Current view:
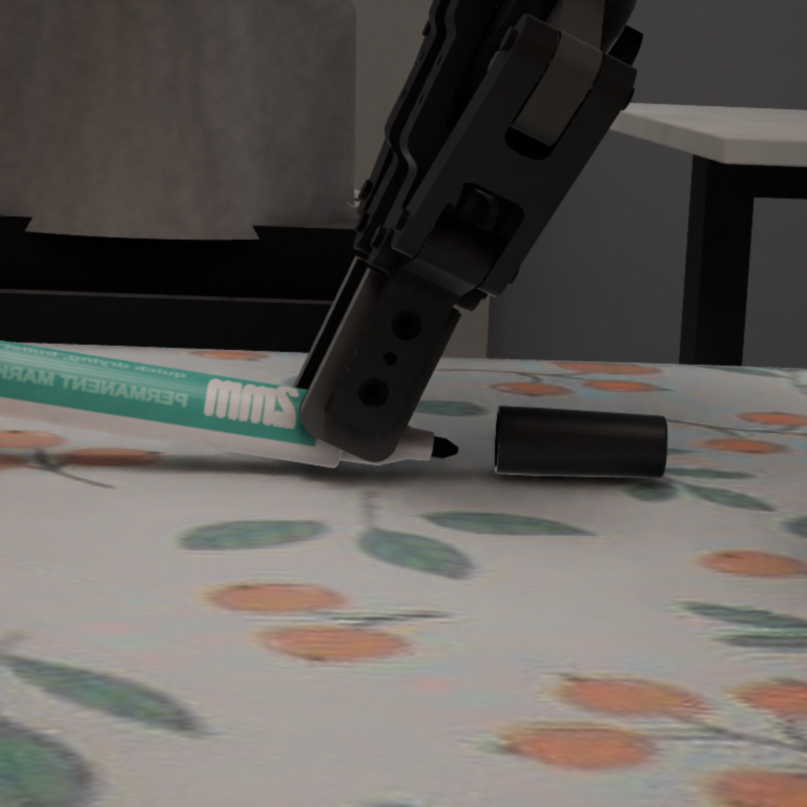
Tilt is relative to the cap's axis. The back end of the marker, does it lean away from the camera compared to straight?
No
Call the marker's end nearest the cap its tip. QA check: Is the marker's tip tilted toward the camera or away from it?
The tip is tilted 5° away from the camera.
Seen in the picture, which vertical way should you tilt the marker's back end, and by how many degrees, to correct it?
Down, 7°
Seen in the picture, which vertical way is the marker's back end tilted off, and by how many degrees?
Up, 7°
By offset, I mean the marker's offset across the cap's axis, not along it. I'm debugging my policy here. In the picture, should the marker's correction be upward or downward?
Upward
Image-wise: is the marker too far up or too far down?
Too far down
